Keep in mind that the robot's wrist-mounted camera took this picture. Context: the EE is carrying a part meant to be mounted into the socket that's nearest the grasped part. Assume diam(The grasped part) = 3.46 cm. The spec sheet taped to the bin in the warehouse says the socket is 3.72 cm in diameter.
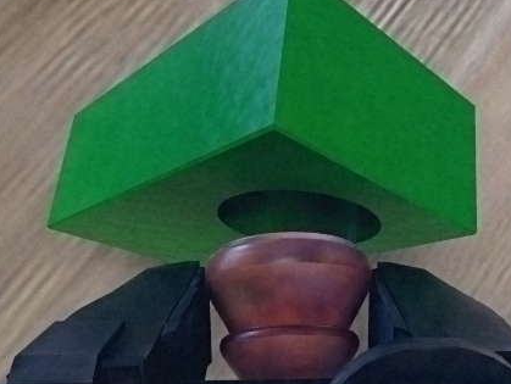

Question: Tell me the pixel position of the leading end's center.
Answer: (288, 253)
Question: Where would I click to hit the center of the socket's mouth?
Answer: (299, 222)
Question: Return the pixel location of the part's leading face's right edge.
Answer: (358, 252)
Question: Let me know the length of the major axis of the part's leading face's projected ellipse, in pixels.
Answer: 142
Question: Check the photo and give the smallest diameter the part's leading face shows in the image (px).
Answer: 39
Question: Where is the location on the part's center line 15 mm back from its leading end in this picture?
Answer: (289, 324)
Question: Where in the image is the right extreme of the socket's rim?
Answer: (380, 230)
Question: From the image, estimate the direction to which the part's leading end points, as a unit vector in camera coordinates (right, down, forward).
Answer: [-0.04, -0.94, 0.33]
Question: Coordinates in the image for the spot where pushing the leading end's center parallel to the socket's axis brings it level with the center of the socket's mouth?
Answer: (292, 210)
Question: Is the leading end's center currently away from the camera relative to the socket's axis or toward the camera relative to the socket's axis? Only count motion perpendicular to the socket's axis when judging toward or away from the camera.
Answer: Toward
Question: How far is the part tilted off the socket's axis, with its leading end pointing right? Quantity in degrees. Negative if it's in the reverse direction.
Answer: -7
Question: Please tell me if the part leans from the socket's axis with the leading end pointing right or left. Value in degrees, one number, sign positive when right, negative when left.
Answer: -7
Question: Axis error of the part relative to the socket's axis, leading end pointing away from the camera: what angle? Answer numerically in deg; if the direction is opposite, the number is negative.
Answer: 0
